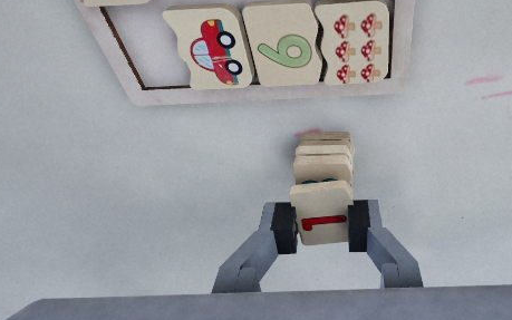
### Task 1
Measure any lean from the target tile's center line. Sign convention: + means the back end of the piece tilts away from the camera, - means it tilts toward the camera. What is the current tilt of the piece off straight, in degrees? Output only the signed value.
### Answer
-7.8
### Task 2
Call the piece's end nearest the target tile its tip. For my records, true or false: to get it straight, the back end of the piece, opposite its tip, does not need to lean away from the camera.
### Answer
False
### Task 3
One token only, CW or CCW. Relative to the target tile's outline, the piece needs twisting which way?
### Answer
CW
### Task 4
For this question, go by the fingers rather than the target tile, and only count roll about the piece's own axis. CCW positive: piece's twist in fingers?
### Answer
+5.9°
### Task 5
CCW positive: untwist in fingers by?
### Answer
-5.9°
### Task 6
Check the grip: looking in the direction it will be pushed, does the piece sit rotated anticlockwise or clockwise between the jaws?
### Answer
It sits rotated anticlockwise between the jaws.
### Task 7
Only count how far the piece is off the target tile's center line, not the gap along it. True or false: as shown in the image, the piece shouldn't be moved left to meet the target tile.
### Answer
False
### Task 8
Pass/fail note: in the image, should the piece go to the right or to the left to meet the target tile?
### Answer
To the left
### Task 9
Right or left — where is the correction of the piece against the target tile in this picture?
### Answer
Left
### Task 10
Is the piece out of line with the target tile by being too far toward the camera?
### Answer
No
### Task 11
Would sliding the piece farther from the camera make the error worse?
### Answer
Yes
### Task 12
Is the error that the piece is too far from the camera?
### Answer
Yes
